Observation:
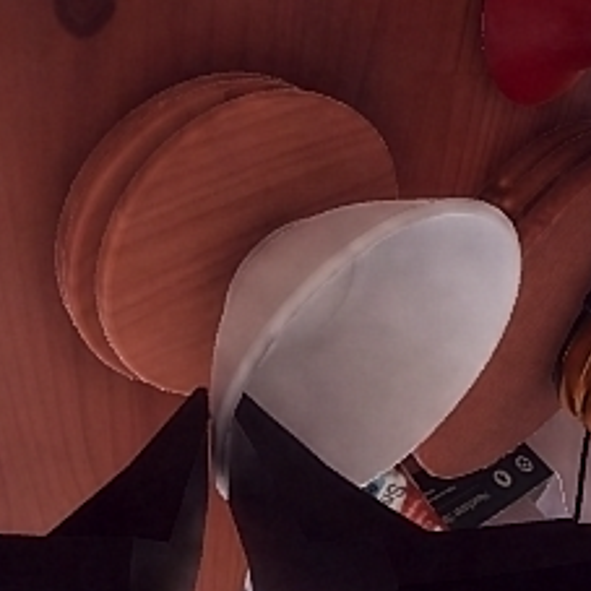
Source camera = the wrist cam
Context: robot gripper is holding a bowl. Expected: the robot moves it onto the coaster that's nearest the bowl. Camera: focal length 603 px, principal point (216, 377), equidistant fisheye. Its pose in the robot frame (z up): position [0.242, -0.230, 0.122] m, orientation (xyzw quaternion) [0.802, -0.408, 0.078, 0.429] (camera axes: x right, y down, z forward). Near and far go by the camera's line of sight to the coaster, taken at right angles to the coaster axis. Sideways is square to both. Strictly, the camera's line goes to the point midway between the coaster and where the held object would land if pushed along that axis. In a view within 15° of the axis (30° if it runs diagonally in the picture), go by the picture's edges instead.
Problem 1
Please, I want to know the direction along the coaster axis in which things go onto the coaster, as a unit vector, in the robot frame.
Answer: [0.00, 0.00, -1.00]
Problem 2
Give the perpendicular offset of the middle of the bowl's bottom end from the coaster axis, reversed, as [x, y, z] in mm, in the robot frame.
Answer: [0.3, 7.4, 0.0]
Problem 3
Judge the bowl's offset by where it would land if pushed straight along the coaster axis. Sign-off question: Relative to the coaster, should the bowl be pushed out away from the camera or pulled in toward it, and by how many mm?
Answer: In toward the camera, 7.4 mm
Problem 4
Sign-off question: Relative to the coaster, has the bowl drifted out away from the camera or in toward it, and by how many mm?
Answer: Out away from the camera, 7.4 mm
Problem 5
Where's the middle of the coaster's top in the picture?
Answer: (269, 264)
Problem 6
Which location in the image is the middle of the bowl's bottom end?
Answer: (292, 286)
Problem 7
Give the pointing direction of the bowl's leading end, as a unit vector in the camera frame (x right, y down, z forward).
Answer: [-0.49, -0.63, 0.61]
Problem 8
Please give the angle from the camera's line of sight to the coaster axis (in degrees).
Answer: 47°
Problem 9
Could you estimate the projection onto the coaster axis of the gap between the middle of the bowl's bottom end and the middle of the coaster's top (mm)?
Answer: 4.3 mm
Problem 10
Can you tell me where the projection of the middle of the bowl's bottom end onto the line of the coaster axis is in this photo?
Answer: (278, 272)
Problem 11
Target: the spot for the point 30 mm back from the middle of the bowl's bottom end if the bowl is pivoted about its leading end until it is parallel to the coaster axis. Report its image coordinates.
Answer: (365, 356)
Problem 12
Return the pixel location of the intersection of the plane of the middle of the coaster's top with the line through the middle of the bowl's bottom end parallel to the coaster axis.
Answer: (283, 277)
